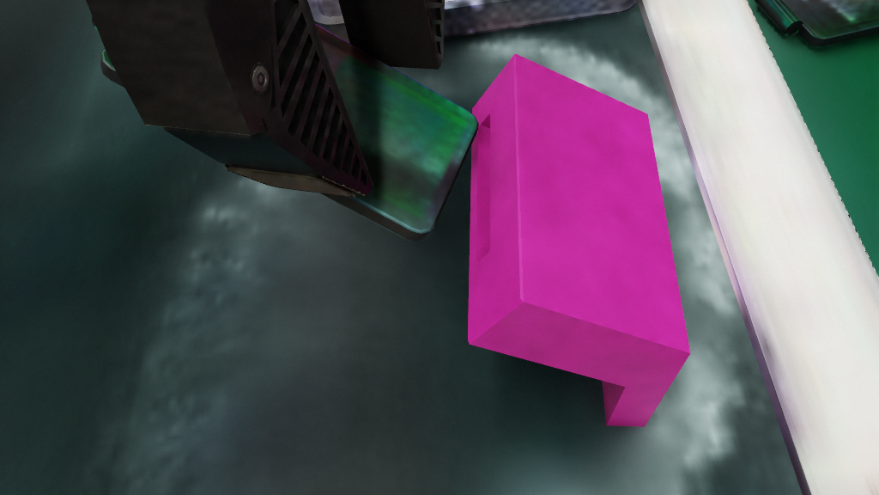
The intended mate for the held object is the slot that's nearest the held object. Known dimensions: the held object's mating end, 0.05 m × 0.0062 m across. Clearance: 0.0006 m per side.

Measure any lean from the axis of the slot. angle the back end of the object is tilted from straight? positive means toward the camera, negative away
-15°
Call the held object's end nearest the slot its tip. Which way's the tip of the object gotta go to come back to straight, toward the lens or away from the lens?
Away
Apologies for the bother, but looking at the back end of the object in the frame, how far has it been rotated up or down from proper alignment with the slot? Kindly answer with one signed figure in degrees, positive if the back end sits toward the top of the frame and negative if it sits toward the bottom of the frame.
+9°
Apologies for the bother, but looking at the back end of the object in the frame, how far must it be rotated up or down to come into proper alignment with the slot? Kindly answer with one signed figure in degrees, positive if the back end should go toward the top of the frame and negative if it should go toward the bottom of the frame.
-9°
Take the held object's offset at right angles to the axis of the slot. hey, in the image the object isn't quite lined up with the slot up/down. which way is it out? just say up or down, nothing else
down
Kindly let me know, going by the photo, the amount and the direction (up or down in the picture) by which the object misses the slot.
Down, 1.9 mm
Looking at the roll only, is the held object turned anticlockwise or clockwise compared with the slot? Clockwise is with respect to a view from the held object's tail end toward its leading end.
clockwise
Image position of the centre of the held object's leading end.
(454, 180)
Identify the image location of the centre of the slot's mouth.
(483, 183)
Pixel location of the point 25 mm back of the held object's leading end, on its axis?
(376, 137)
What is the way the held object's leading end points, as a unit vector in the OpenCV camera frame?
[0.87, 0.47, 0.12]
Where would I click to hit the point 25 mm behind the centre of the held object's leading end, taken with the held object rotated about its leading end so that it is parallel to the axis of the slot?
(373, 150)
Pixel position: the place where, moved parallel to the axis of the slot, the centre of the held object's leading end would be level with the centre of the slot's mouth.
(482, 190)
